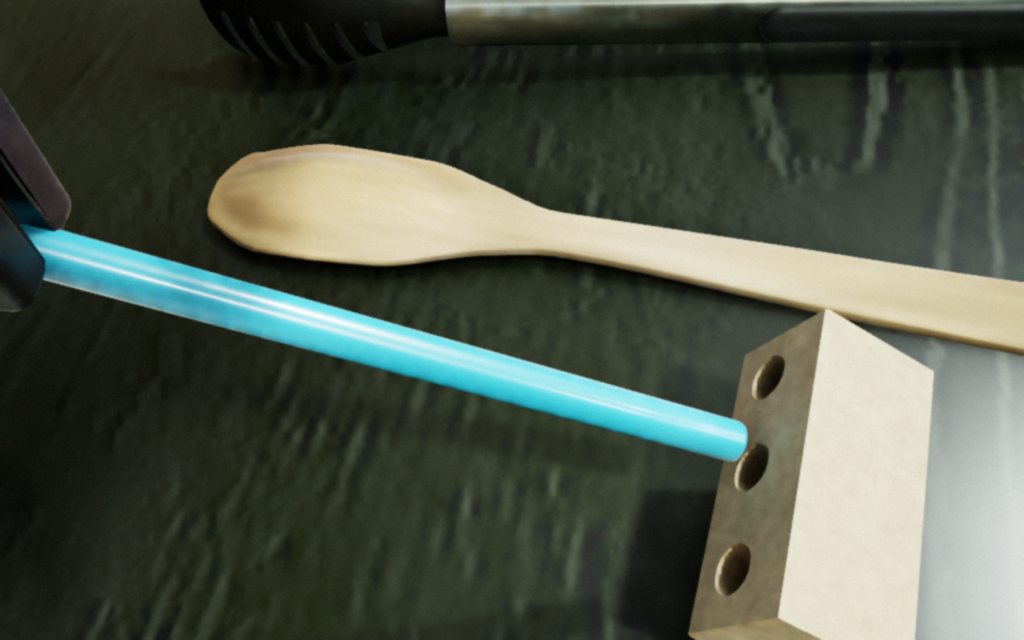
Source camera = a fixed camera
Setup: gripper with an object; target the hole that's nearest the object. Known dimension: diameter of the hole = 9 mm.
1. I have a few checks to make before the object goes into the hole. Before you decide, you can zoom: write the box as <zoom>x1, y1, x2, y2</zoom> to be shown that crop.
<zoom>590, 320, 840, 570</zoom>
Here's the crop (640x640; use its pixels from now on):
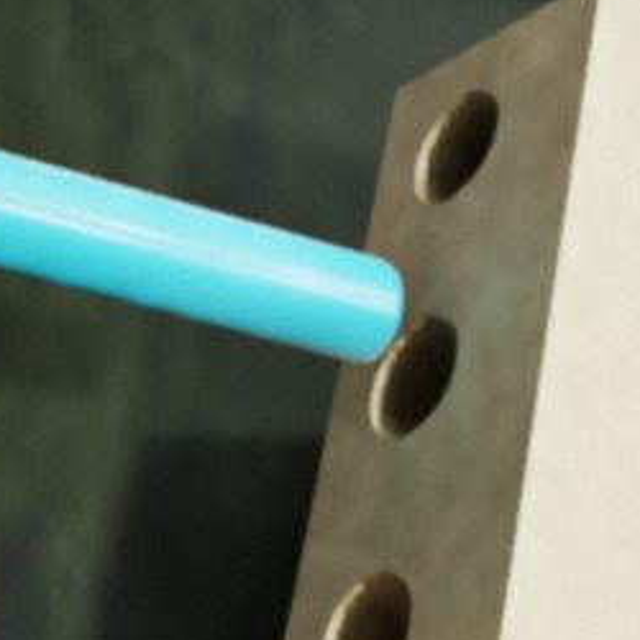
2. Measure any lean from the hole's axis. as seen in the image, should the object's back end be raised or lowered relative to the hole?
it should be raised.
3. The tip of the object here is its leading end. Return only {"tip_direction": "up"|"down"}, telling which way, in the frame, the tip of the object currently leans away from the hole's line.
{"tip_direction": "up"}
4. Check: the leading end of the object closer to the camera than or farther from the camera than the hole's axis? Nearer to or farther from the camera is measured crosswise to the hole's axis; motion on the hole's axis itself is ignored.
Farther
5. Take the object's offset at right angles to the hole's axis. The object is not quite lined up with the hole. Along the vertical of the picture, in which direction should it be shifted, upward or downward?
Downward
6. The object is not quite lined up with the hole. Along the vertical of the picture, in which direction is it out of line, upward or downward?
Upward
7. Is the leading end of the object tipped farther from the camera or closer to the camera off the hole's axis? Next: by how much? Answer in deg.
Farther, 5°
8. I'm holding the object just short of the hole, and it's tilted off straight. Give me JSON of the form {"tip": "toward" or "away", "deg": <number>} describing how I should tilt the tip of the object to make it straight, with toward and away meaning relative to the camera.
{"tip": "toward", "deg": 5}
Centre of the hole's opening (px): (413, 377)
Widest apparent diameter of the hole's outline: 133 px
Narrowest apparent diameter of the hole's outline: 69 px
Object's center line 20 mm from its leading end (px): (119, 242)
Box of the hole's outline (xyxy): [370, 315, 457, 439]
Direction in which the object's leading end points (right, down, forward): [0.92, 0.27, 0.30]
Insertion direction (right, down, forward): [0.86, 0.46, 0.21]
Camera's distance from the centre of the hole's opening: 16.3 cm
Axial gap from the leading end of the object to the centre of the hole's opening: 2.9 mm
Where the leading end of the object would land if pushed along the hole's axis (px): (413, 332)
